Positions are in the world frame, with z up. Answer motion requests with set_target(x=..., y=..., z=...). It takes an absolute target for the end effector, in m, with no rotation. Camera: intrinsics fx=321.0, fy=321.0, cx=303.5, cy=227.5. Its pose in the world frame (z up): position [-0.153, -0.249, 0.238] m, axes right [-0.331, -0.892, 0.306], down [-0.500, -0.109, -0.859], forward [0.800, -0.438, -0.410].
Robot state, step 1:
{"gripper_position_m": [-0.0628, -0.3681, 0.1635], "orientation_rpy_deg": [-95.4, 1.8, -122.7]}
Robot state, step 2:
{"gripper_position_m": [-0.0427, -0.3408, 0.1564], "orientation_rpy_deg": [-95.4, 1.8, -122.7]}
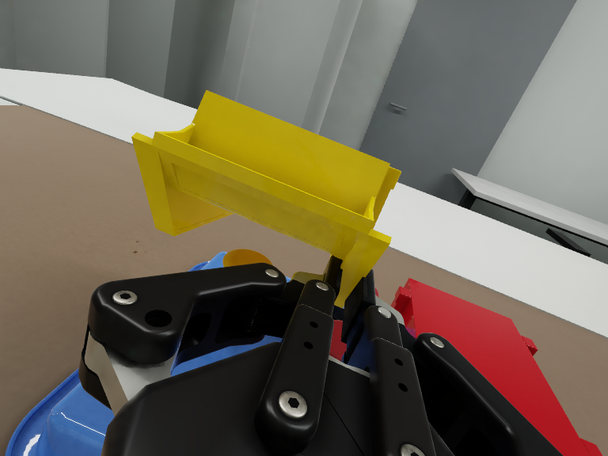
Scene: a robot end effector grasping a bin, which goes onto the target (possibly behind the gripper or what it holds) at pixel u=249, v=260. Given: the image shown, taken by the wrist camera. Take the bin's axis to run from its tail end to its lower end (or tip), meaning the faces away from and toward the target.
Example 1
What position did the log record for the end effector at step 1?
[-0.0628, -0.3681, 0.1635]
